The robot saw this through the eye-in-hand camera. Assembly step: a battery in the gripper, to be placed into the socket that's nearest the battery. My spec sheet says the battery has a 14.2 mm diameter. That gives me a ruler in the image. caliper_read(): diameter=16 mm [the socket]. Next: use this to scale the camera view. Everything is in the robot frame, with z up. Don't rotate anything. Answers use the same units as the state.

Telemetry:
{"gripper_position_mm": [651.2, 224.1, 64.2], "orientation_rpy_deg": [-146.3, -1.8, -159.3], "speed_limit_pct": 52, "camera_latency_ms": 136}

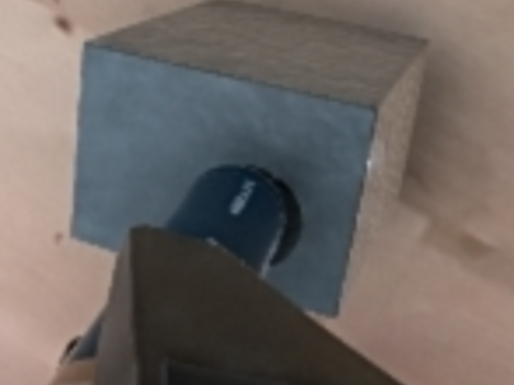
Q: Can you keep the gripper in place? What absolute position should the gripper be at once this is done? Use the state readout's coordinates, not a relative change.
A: [651.2, 224.1, 64.2]
